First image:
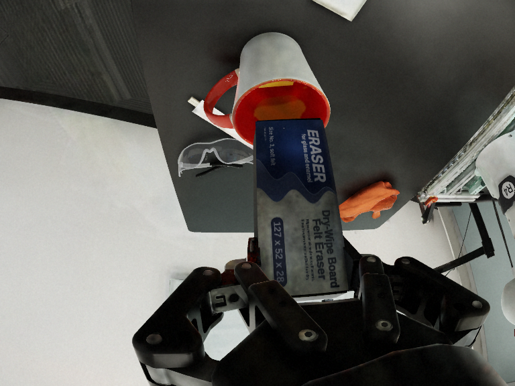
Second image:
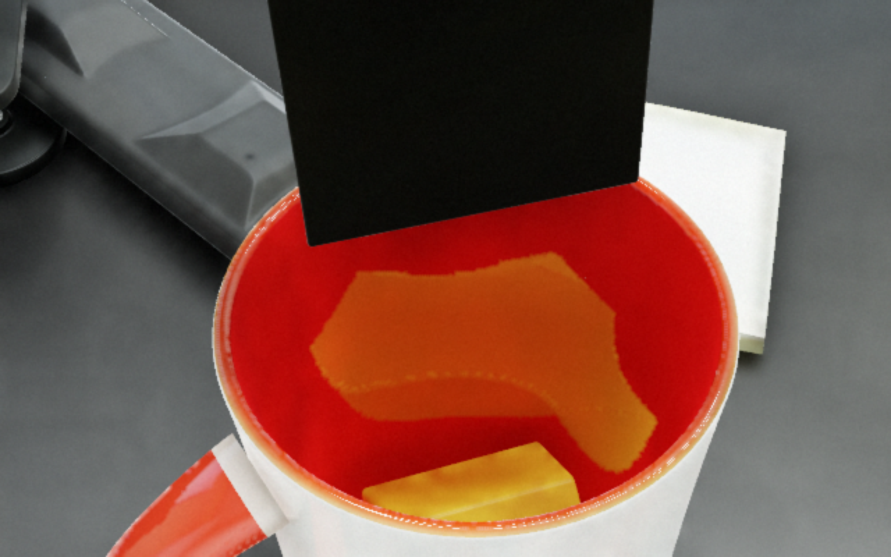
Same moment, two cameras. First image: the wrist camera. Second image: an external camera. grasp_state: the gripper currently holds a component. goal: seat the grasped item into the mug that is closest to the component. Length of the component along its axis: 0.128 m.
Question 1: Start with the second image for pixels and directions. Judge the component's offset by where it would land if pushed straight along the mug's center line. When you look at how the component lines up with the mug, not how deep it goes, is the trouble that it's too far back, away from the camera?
Yes
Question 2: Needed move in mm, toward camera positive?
11.5 mm
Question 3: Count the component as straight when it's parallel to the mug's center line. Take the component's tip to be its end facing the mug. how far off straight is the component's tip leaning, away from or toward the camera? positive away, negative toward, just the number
+2°
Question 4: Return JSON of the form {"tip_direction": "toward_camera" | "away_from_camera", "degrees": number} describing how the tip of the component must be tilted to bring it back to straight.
{"tip_direction": "toward_camera", "degrees": 2}
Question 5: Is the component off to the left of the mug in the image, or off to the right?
It's off to the left.
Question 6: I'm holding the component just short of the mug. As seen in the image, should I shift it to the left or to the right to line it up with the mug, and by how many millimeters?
To the right, 3.0 mm
